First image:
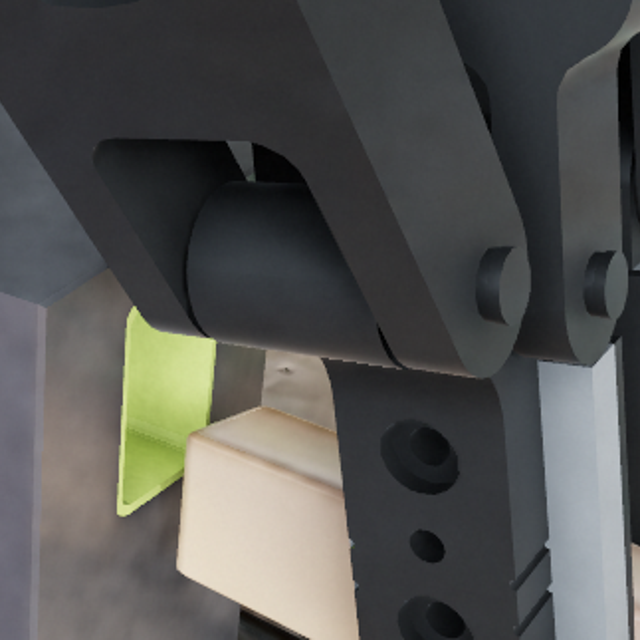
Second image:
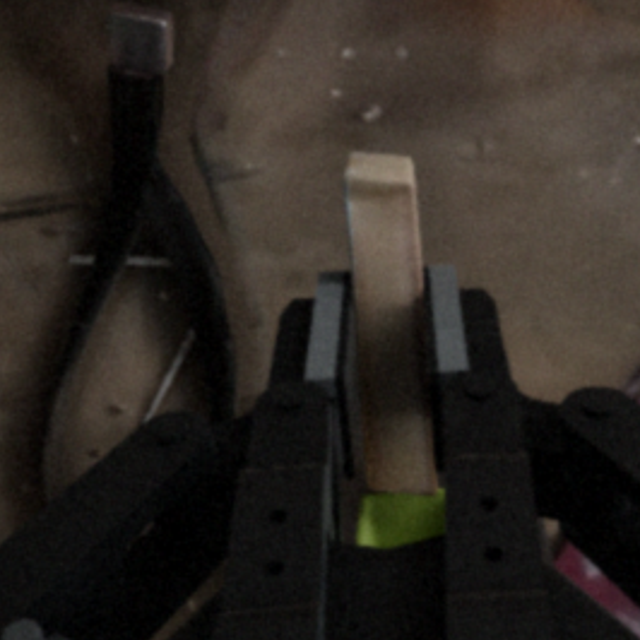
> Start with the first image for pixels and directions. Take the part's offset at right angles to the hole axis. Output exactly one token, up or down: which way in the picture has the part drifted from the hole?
down
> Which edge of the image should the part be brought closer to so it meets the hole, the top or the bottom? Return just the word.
top
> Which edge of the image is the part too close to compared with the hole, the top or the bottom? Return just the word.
bottom
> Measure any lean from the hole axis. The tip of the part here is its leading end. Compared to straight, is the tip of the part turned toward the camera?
No
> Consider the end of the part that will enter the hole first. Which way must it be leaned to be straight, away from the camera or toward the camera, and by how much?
Toward the camera, 5°
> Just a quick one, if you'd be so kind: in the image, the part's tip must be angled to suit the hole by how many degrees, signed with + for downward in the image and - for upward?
+3°
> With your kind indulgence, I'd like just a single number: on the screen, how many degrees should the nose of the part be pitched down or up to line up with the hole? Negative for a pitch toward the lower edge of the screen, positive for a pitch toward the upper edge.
-3°
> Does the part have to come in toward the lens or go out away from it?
in
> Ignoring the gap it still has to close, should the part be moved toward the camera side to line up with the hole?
Yes
